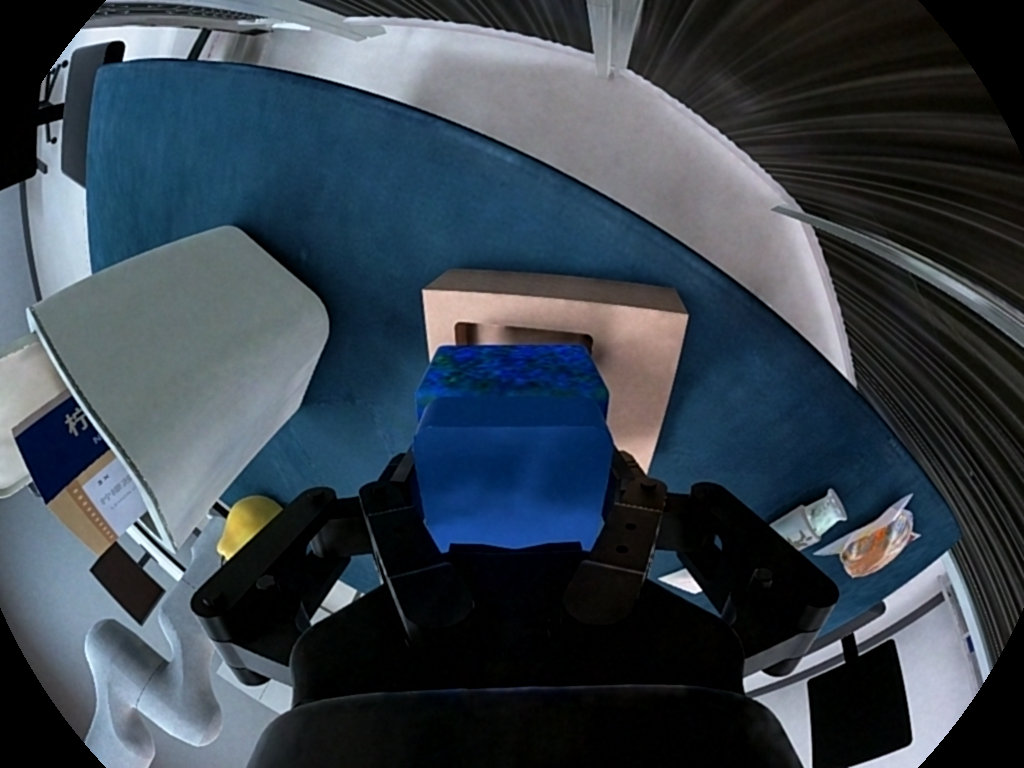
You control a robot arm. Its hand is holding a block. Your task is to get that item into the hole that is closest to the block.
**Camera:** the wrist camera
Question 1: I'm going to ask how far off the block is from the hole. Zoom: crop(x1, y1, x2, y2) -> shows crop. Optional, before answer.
crop(340, 200, 690, 550)
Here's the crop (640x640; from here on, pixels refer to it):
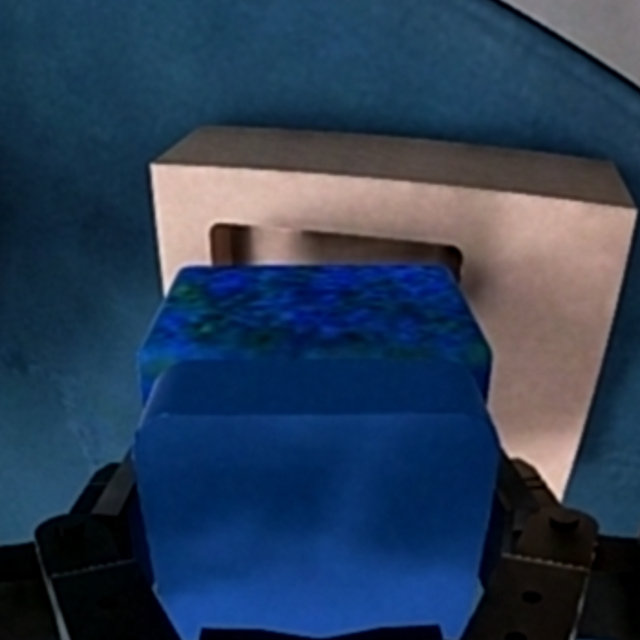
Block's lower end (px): (314, 387)
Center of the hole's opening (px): (330, 343)
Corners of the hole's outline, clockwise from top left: (208, 221), (464, 246), (438, 450), (224, 419)
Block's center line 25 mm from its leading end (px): (315, 443)
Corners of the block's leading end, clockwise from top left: (174, 265), (453, 264), (432, 488), (196, 489)
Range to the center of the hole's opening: 19.0 cm
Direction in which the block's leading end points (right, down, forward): [-0.01, -0.43, 0.90]
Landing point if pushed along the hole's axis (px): (330, 344)
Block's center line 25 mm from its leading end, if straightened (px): (289, 453)

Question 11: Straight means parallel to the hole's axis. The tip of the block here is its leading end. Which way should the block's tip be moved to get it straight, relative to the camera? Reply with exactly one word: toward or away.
toward

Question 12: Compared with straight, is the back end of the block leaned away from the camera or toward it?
Toward the camera

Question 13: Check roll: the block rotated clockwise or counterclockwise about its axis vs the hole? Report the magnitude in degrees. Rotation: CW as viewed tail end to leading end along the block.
Counterclockwise, 1°

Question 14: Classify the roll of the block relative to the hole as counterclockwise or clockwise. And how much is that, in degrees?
Counterclockwise, 1°

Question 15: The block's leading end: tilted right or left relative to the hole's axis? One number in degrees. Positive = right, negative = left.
-10

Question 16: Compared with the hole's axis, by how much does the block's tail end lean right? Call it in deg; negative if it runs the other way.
10
